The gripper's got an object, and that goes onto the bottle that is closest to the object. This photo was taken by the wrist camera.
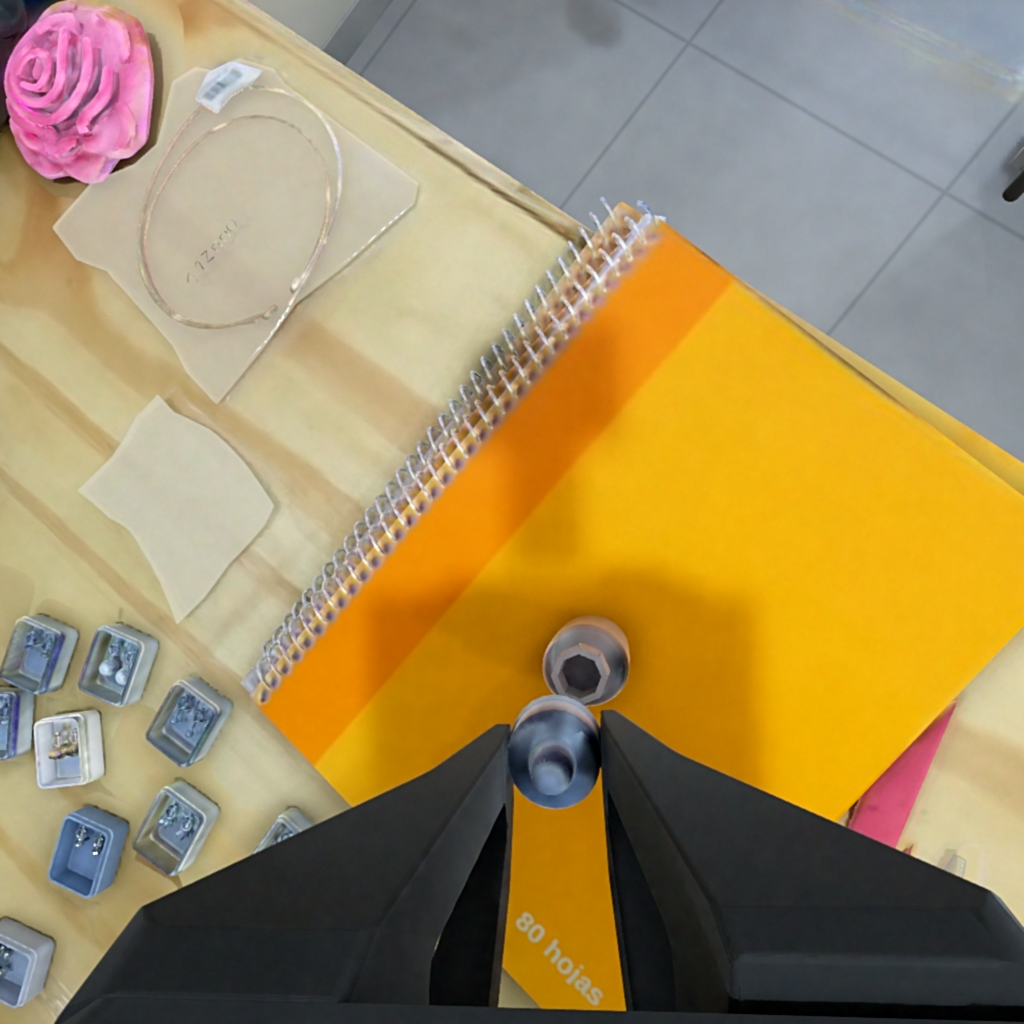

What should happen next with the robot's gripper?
Swing the object's back end 6 degrees left and 3 degrees down in the image, pivoting on its leading end. Shift the object 1.1 mm right and 7.0 mm up in the image. Then guide it straight on.
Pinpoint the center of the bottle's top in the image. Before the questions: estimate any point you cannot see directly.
(579, 676)
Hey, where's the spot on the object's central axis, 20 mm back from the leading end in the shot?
(552, 771)
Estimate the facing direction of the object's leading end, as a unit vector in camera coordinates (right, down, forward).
[0.10, 0.13, 0.99]
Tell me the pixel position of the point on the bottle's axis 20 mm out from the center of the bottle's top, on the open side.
(569, 693)
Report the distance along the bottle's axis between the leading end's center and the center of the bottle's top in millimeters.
Hard to tell from nearly end-on: roughly 20 to 36 mm. A look from the side would settle it.
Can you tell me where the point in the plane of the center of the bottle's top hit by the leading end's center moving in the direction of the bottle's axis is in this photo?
(574, 707)
